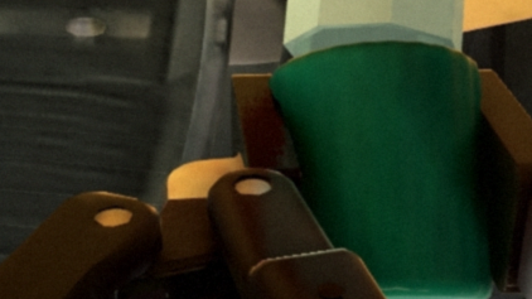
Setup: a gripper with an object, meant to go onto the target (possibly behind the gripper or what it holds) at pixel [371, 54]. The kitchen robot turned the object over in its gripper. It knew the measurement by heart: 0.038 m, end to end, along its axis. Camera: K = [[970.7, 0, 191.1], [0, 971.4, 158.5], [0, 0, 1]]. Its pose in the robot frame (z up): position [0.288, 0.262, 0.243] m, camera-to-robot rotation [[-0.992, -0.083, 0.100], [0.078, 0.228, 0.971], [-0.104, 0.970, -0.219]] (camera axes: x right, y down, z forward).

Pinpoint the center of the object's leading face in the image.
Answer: (371, 73)

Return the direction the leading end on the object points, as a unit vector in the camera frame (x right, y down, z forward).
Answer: [-0.01, -0.97, 0.23]

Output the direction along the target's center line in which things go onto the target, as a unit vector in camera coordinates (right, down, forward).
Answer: [0.10, -0.97, 0.22]

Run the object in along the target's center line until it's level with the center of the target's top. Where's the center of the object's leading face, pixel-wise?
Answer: (372, 60)

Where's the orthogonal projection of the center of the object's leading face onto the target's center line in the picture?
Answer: (370, 68)

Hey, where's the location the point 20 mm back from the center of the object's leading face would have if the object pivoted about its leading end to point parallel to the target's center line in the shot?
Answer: (363, 190)

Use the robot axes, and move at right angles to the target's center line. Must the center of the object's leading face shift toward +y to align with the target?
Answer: No

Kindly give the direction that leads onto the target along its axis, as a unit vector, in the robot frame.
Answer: [0.00, 0.00, -1.00]

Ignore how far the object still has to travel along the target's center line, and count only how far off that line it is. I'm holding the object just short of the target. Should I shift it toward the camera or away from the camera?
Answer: I should shift it toward the camera.

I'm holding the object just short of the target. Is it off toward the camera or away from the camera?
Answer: It's off away from the camera.

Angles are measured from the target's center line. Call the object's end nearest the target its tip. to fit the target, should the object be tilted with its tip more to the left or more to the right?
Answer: right

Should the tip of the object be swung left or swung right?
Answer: It should be swung right.
